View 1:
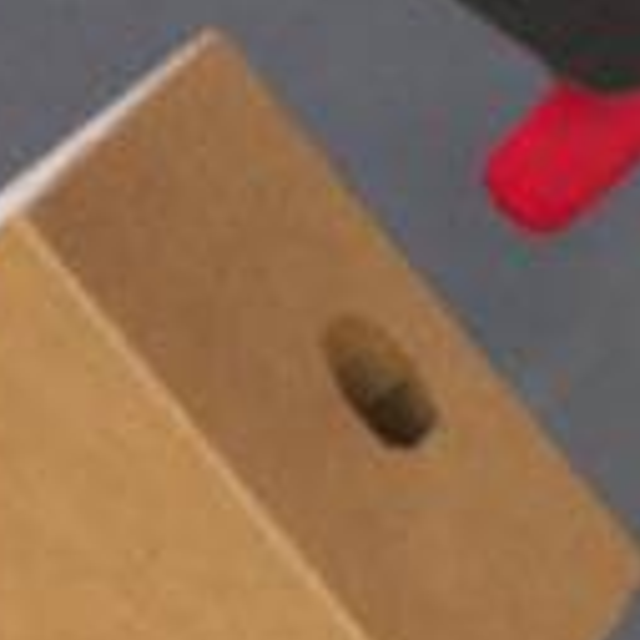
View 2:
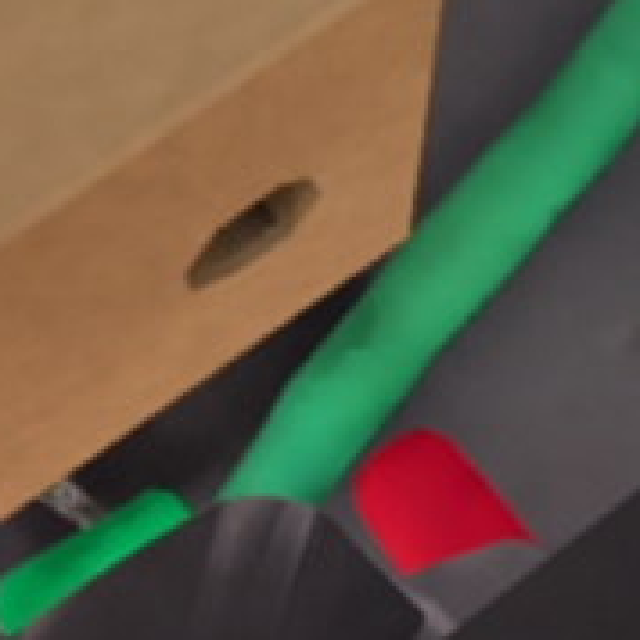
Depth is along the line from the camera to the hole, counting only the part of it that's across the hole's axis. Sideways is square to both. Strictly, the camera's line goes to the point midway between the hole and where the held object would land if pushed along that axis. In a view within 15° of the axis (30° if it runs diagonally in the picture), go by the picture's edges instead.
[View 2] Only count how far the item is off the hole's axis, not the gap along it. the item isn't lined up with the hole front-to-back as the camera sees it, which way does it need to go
back, away from the camera

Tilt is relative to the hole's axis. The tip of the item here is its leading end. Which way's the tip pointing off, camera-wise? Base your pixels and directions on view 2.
Away from the camera.

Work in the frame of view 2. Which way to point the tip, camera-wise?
Toward the camera.

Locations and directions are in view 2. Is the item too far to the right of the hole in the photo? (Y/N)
N
